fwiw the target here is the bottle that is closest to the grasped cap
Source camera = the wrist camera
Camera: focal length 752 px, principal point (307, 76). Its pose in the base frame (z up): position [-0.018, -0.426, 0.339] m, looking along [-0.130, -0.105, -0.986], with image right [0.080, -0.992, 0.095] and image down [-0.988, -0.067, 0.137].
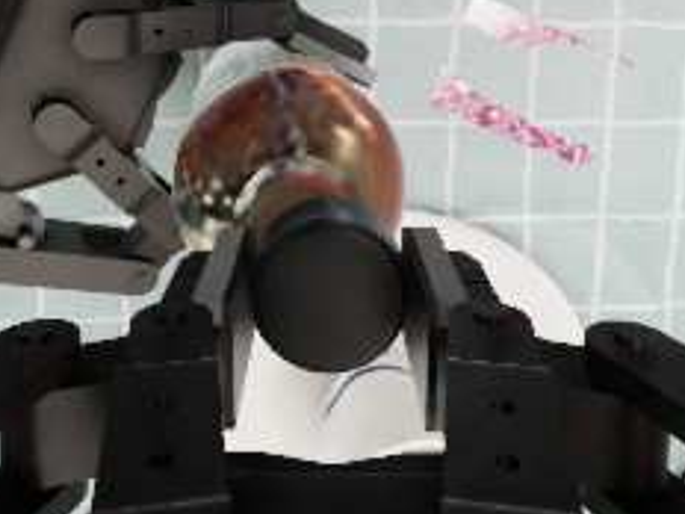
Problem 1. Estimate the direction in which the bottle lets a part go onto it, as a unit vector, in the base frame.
[0.00, 0.00, -1.00]
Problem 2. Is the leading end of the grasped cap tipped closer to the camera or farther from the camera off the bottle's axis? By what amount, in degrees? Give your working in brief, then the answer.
Leading end at (327, 269)
10 mm back along its center line: (328, 287)
If it were straight, that would be at (334, 289)
The difference has a component of 3.3 px closer to the camera
At about 4.86 px/mm, that's 3.3 / 4.86 = 0.7 mm
Its tail end leans asin(0.7 / 10) = 4° that way, so its leading end points farther from the camera
So: 4 degrees farther
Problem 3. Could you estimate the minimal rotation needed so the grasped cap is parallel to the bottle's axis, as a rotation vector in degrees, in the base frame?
[6, -2, 0]
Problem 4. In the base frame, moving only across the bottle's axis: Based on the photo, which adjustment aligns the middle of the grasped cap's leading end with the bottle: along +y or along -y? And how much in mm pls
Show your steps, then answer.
Move right ≈ -3.2 mm, along [0.34, -0.94, 0.00]
Move farther from the camera ≈ -4.5 mm, along [-0.94, -0.34, 0.00]
y: -3.2 × -0.94 + -4.5 × -0.34 = 4.5 mm
So: 4.5 mm +y
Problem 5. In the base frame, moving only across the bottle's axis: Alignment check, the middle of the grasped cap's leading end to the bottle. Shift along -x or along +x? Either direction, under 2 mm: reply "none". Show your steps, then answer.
Move right ≈ -3.2 mm, along [0.34, -0.94, 0.00]
Move farther from the camera ≈ -4.5 mm, along [-0.94, -0.34, 0.00]
x: -3.2 × 0.34 + -4.5 × -0.94 = 3.1 mm
So: +x
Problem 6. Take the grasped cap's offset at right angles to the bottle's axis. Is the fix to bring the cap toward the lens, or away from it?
Toward the lens, 4.5 mm.
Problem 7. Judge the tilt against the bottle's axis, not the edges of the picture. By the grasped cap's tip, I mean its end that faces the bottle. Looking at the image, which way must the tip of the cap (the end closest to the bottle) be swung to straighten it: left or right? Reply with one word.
left
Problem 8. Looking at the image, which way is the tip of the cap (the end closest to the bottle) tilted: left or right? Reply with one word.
right
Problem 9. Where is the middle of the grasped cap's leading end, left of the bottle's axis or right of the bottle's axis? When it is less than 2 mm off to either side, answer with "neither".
right
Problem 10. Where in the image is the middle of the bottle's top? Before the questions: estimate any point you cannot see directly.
(305, 246)
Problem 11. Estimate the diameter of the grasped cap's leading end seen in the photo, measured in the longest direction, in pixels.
148
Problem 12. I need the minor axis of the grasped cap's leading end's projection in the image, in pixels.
143
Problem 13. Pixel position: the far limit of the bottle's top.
(321, 299)
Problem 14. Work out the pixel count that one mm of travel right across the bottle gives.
4.7
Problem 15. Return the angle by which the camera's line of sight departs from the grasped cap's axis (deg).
20
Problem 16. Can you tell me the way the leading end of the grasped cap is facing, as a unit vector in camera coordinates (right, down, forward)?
[0.01, -0.10, 1.00]
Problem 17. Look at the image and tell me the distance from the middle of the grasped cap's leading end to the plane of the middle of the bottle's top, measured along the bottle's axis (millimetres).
4.4
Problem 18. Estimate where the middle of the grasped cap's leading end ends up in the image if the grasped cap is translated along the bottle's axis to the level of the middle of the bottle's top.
(325, 261)
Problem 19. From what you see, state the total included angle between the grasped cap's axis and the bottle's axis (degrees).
7
